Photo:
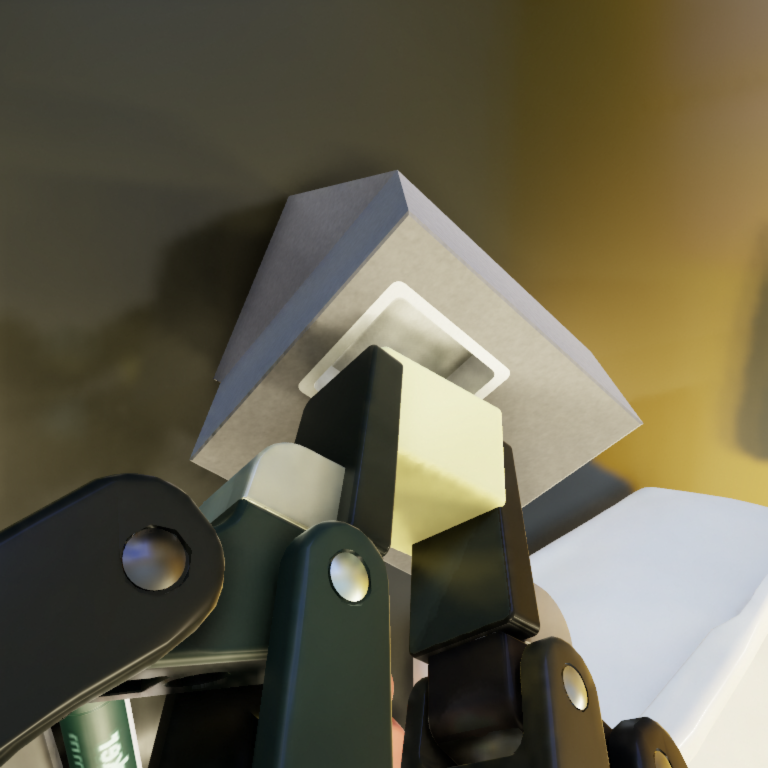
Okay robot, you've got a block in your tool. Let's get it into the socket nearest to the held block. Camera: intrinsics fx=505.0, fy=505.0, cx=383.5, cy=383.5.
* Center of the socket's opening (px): (404, 380)
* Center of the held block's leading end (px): (406, 414)
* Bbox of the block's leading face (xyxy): [317, 340, 504, 471]
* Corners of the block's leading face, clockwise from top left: (383, 340), (504, 408), (424, 471), (317, 419)
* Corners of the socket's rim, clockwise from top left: (398, 294), (497, 374), (408, 450), (310, 386)
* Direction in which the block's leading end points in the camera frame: [0.13, -0.70, 0.70]
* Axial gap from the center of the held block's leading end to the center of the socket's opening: 8.0 mm
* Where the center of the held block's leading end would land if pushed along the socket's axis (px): (403, 391)
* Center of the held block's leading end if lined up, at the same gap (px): (407, 402)
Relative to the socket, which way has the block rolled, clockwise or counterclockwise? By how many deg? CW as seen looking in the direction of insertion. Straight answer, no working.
Counterclockwise, 9 deg
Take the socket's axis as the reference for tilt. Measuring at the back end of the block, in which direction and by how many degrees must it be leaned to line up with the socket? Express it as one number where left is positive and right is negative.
-11°
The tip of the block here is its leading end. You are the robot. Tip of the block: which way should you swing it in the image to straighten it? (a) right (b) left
b
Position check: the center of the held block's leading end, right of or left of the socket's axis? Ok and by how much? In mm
Left, 0.4 mm
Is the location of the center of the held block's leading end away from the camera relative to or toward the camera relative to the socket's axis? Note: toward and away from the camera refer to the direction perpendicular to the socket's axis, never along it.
Away
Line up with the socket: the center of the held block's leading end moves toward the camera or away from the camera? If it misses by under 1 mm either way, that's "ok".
Toward
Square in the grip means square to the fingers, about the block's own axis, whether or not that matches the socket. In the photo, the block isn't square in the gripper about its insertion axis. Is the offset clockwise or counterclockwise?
Counterclockwise
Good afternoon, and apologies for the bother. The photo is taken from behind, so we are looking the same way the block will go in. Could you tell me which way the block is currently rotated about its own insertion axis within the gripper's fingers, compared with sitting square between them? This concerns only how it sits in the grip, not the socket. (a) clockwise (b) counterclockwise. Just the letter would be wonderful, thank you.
b
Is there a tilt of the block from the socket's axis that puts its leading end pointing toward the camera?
Yes
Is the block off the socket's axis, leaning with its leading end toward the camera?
Yes
